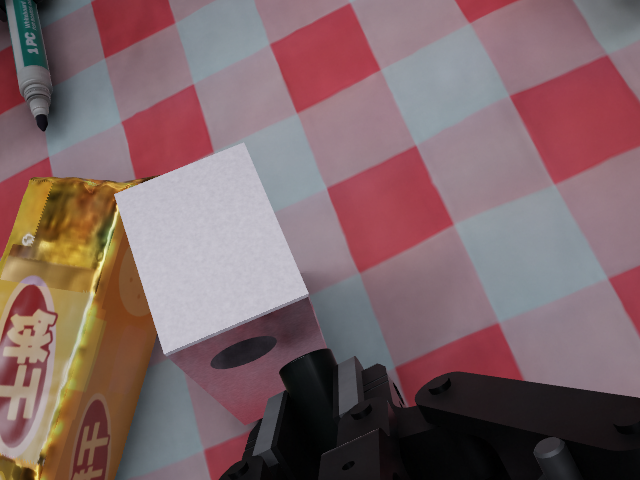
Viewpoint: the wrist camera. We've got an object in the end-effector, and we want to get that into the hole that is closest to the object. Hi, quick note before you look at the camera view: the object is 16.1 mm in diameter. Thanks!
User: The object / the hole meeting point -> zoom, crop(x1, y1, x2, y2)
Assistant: crop(120, 190, 410, 480)
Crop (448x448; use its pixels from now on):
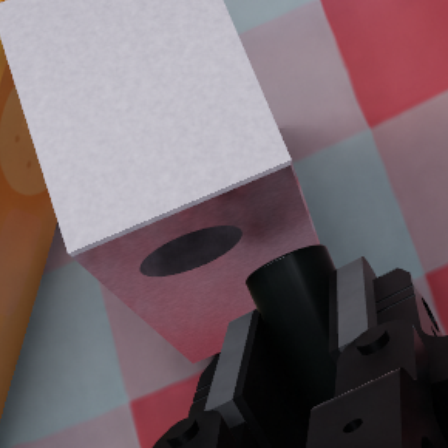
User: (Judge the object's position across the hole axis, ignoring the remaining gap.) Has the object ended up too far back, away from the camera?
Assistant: Yes
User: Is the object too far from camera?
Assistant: Yes
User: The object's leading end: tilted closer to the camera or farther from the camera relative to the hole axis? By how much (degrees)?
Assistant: closer, 4.5°
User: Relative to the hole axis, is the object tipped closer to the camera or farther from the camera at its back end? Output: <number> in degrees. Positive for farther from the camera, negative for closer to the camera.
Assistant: 4.5
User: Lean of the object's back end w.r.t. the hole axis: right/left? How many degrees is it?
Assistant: right, 1.4°
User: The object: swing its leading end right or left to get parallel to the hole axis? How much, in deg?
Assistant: right, 1.4°
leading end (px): (285, 263)
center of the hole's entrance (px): (191, 251)
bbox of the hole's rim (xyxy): [139, 225, 242, 276]
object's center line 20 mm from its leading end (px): (330, 366)
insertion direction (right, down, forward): [-0.37, -0.82, 0.42]
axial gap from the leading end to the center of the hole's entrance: 6.2 mm
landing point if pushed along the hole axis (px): (273, 233)
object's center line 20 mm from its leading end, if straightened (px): (327, 366)
